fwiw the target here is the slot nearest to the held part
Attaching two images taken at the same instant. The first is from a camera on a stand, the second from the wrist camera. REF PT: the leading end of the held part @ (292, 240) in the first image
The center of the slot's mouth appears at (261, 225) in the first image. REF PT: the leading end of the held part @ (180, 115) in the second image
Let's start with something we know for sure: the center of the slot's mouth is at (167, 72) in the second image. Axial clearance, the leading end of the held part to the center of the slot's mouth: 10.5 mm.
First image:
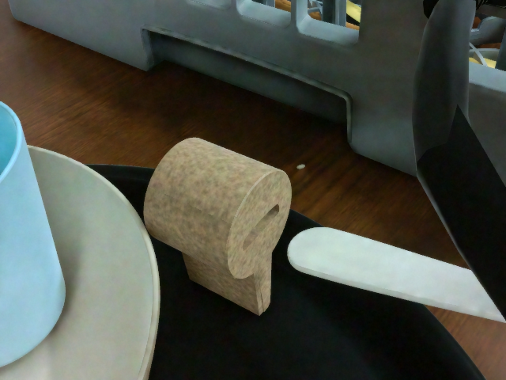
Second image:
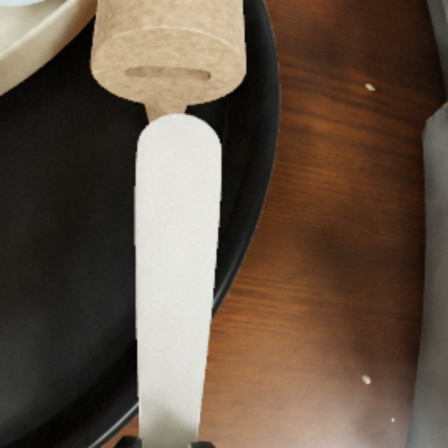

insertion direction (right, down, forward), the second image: [0.04, -1.00, 0.04]
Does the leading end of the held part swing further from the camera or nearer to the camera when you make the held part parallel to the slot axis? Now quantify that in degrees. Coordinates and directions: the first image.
8 degrees nearer
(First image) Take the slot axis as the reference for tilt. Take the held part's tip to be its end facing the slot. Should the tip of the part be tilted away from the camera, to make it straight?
No
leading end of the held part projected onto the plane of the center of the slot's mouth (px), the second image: (181, 83)
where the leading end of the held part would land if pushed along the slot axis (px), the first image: (268, 230)
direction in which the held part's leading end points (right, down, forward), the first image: [-0.80, -0.21, 0.56]
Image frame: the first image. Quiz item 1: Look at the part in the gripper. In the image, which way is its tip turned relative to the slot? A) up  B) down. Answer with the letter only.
B
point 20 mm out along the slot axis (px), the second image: (165, 137)
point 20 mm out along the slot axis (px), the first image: (310, 247)
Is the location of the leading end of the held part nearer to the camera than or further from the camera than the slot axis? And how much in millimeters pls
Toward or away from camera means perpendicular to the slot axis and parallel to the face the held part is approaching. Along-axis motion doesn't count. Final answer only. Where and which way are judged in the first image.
7 mm further
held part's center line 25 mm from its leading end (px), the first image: (354, 260)
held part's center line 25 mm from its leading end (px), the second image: (177, 195)
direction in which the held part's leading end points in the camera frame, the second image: [0.05, -0.98, 0.21]
